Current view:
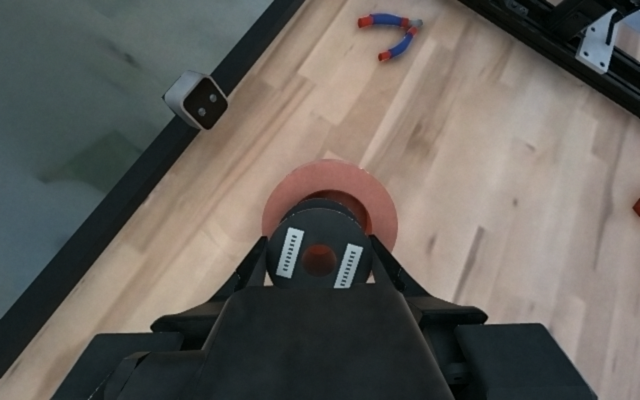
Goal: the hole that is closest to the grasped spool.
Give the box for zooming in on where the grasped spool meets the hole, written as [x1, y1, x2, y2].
[230, 140, 400, 310]
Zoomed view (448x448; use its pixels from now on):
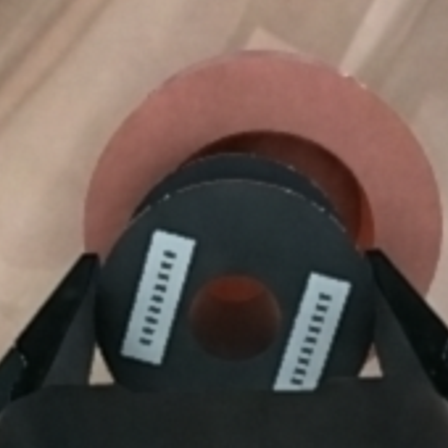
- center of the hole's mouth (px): [262, 239]
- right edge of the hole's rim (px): [374, 236]
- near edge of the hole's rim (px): [259, 130]
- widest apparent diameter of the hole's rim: 224 px
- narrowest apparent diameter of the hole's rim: 208 px
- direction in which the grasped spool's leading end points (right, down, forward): [0.01, -0.19, 0.98]
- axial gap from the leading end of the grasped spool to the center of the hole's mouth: 10.9 mm
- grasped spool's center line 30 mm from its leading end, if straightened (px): [234, 314]
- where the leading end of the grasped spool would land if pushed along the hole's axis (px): [236, 252]

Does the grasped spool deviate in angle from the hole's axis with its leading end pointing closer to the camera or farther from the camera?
farther

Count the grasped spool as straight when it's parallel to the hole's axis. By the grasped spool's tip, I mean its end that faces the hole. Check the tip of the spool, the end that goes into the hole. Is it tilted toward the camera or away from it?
Away from it

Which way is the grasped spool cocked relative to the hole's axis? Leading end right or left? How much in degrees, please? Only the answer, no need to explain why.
0°

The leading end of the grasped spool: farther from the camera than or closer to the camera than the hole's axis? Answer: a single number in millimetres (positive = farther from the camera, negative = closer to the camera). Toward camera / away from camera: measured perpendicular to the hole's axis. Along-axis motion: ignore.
4.2

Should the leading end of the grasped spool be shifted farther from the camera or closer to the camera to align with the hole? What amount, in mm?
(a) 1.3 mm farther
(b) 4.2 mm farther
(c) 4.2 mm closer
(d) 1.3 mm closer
c
